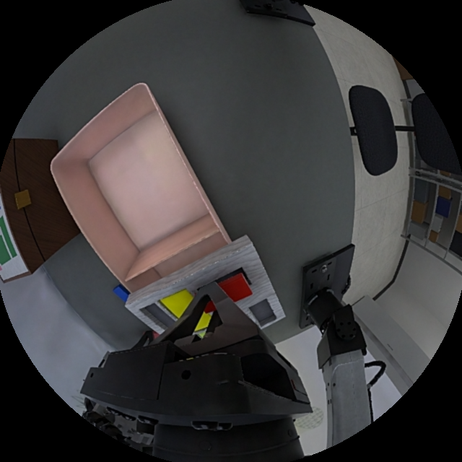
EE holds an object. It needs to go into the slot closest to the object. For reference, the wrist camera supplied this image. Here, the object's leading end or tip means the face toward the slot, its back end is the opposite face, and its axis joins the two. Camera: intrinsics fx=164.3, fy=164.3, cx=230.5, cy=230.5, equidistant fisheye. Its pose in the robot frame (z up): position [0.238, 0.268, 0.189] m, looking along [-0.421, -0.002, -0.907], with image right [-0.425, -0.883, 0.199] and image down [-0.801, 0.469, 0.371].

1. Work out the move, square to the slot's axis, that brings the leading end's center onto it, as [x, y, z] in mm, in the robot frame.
[-0.8, -0.6, 0.0]
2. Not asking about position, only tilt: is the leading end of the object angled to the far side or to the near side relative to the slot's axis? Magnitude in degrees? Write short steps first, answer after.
If it were straight, the object would be seen about 44° from end-on
It's seen about 36° from end-on
Its back end leans 44 - 36 = 8° to the near side, so its leading end points to the far side
Final answer: 8 degrees to the far side
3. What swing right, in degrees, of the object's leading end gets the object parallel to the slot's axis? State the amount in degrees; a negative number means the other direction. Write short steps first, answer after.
Leading end at (222, 291)
10 mm back along its center line: (223, 299)
If it were straight, that would be at (224, 300)
The difference has a component of 1.5 px left
At about 1.31 px/mm, that's 1.5 / 1.31 = 1.1 mm
Its back end leans asin(1.1 / 10) = 6° that way, so its leading end points right
Final answer: -6
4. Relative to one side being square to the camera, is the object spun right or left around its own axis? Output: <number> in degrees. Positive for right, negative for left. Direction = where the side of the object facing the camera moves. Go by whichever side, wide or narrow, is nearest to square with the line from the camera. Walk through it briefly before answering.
Across its leading end, its midline runs from (200, 301) to (246, 280)
Square to the camera, that would run from (196, 292) to (249, 290)
So it's rolled about 27° left
Final answer: -27
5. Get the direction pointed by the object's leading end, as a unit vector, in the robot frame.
[-0.17, -0.06, -0.98]
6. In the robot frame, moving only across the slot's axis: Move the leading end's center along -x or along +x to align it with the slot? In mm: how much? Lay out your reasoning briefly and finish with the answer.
Move right ≈ 0.8 mm, along [-0.30, -0.95, 0.00]
Move to the far side ≈ 0.6 mm, along [-0.95, 0.30, 0.00]
x: 0.8 × -0.3 + 0.6 × -0.95 = -0.8 mm
Final answer: 0.8 mm -x
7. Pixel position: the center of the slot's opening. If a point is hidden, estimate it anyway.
(222, 288)
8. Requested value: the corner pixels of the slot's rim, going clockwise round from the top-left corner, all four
(192, 291), (242, 266), (252, 283), (206, 305)
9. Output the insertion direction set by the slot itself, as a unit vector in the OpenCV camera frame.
[-0.20, -0.37, 0.91]
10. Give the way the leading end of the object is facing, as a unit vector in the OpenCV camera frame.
[-0.07, -0.26, 0.96]
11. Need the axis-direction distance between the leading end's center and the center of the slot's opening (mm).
5.2
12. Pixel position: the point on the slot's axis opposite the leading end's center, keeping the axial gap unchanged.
(223, 292)
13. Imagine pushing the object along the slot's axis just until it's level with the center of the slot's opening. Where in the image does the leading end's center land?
(221, 287)
